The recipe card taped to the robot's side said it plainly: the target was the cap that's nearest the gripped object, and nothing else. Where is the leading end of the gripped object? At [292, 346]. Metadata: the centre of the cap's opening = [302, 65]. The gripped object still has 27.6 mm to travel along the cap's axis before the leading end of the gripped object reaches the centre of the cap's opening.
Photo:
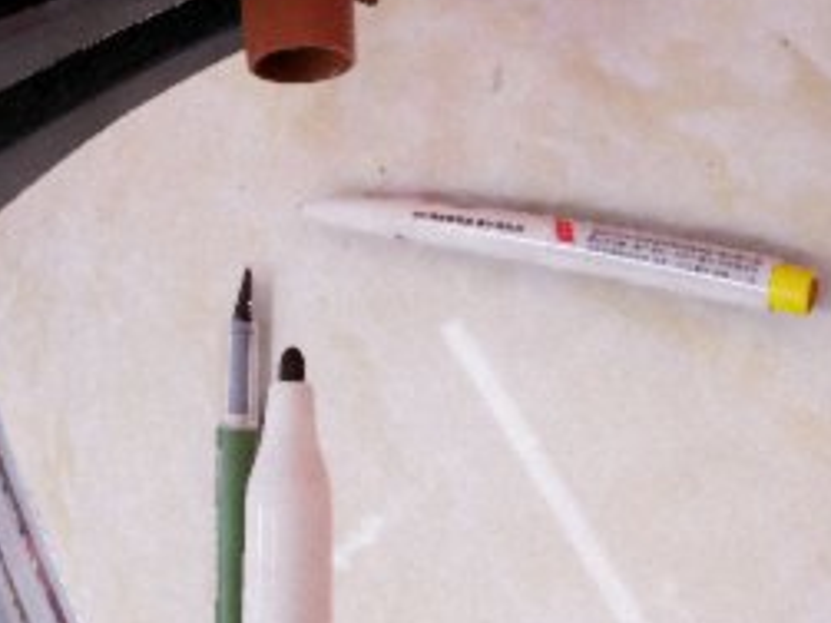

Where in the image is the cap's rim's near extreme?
[301, 47]
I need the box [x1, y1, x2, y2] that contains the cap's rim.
[254, 46, 350, 82]
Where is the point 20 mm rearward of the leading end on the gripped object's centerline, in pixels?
[289, 561]
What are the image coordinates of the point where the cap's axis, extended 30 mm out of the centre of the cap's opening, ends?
[323, 369]
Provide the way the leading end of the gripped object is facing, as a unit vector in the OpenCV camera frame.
[0.02, -1.00, -0.03]
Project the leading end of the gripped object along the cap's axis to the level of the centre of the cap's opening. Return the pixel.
[274, 67]
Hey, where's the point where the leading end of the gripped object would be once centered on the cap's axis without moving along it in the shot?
[321, 344]
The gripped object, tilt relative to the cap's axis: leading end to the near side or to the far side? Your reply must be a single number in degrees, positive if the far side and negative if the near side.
2
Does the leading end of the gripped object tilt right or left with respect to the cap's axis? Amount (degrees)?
right, 5°
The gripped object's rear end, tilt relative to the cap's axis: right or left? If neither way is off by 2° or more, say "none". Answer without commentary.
left
